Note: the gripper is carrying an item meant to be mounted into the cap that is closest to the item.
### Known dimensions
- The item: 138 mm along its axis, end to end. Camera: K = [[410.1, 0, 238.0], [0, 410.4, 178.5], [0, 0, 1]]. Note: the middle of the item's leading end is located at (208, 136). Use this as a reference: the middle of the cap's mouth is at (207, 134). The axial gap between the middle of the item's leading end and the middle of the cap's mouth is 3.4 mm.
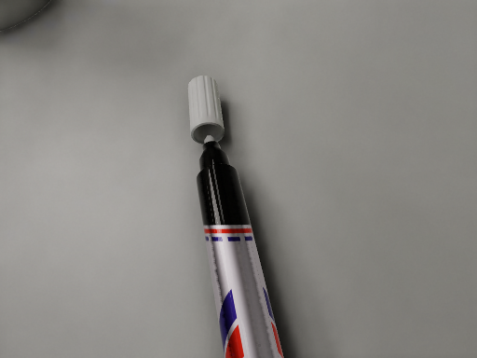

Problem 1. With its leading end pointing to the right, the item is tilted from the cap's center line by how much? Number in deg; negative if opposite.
-4
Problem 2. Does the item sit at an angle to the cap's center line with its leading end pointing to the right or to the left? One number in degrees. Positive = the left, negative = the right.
4
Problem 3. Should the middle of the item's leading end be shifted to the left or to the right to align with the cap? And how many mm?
0.3 mm left
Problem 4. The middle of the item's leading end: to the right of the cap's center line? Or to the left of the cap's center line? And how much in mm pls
0.3 mm right
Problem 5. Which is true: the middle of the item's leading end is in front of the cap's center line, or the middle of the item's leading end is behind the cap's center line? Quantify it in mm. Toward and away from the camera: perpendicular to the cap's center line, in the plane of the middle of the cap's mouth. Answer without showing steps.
2.7 mm in front
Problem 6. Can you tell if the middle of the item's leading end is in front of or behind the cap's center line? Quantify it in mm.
2.7 mm in front
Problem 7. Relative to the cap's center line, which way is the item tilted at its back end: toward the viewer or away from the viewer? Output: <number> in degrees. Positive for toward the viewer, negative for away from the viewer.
4
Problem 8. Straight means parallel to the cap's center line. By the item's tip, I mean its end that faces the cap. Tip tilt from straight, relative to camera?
4° away from the camera.
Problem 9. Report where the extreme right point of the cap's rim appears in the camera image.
(222, 132)
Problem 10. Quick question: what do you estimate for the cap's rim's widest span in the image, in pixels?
29
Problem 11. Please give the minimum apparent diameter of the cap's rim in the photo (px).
19
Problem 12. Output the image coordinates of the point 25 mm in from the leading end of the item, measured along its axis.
(219, 185)
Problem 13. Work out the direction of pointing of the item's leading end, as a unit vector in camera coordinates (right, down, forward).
[-0.19, -0.76, 0.62]
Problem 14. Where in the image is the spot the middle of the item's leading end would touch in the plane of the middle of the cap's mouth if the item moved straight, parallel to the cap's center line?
(208, 129)
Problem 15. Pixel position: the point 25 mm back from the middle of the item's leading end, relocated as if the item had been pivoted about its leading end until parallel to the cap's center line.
(214, 189)
